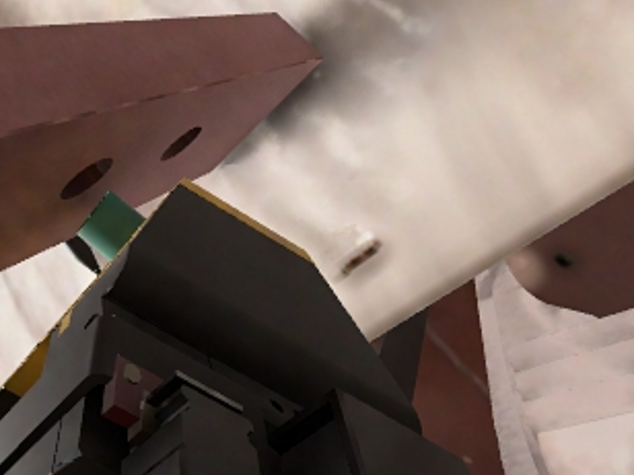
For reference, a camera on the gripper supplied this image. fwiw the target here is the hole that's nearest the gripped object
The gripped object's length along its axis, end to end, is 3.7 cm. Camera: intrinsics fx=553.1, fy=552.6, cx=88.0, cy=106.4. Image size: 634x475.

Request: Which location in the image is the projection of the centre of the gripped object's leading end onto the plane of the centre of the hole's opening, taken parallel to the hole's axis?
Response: x=81, y=194
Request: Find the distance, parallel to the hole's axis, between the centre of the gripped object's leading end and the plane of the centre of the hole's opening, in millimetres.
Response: 6 mm
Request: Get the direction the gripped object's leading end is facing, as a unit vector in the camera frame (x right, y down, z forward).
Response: [-0.78, -0.61, 0.11]
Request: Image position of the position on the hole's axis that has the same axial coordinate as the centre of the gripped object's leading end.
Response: x=99, y=195
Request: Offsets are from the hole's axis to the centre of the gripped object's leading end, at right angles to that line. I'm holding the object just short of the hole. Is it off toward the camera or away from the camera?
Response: It's off away from the camera.
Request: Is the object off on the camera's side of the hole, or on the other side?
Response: the other side
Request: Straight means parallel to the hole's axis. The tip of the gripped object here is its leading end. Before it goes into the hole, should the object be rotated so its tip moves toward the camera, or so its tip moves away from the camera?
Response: It should be rotated so its tip moves away from the camera.
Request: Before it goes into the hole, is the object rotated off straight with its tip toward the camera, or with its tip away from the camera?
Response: It's rotated with its tip toward the camera.
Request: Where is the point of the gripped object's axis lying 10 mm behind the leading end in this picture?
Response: x=121, y=234
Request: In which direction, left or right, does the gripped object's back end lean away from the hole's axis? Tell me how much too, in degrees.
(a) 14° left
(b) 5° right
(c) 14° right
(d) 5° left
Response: c
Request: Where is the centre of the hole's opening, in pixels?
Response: x=86, y=178
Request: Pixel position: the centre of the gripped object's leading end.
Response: x=92, y=210
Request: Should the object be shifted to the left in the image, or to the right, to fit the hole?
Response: It should be shifted to the right.
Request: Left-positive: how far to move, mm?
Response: -4 mm
